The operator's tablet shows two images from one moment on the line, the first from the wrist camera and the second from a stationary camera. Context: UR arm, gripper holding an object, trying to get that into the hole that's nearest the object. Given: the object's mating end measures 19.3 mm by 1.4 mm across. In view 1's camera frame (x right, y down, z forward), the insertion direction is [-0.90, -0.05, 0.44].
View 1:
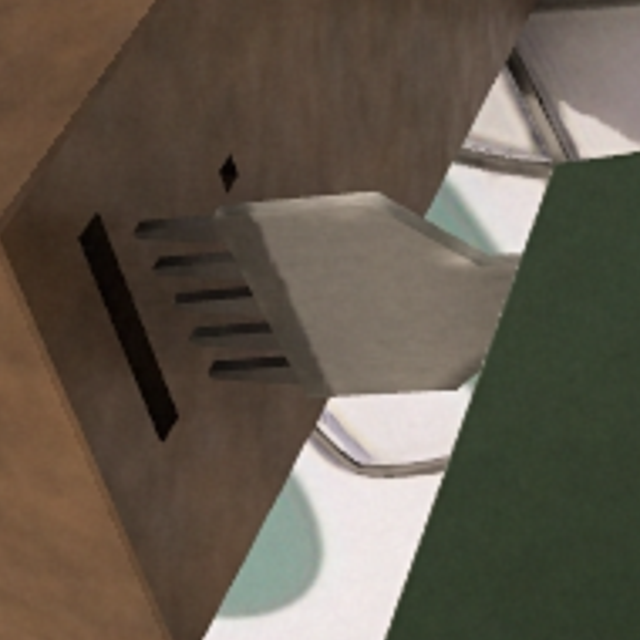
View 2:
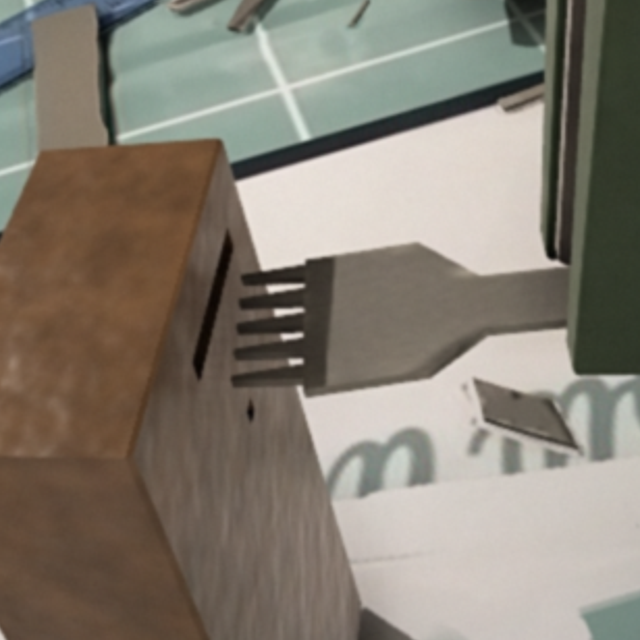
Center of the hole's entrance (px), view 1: [130, 331]
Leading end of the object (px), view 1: [172, 302]
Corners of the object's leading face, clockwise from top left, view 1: [131, 221], [216, 368], [211, 380], [125, 232]
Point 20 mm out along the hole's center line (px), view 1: [373, 354]
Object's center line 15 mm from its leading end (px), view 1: [344, 296]
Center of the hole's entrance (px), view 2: [214, 301]
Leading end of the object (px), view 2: [234, 329]
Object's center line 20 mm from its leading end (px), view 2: [413, 310]
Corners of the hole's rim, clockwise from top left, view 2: [227, 226], [233, 246], [199, 384], [192, 363]
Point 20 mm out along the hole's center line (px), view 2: [393, 296]
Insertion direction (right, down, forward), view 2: [-0.94, 0.09, 0.34]
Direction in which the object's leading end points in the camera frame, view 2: [-0.96, 0.15, 0.23]
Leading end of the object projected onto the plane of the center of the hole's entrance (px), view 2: [221, 329]
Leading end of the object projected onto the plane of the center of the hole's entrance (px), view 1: [155, 300]

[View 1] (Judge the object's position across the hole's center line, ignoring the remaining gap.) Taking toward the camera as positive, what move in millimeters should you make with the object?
3.2 mm

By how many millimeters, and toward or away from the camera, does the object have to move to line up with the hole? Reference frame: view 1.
3.2 mm toward the camera.

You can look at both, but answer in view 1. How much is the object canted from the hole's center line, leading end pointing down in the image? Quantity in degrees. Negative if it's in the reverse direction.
6

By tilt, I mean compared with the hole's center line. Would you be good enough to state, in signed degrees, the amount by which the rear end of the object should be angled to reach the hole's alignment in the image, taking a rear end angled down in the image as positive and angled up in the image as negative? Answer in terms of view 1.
+6°

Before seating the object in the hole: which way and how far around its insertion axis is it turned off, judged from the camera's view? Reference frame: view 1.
counterclockwise 3°

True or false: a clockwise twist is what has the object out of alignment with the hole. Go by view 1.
False

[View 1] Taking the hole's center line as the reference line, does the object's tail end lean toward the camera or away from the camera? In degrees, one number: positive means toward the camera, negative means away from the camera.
5

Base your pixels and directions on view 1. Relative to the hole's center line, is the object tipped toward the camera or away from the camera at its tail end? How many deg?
Toward, 5°

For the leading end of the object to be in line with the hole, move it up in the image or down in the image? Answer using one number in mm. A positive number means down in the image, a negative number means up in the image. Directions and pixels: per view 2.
-3.2

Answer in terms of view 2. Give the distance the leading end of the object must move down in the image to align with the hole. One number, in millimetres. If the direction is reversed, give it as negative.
-3.2
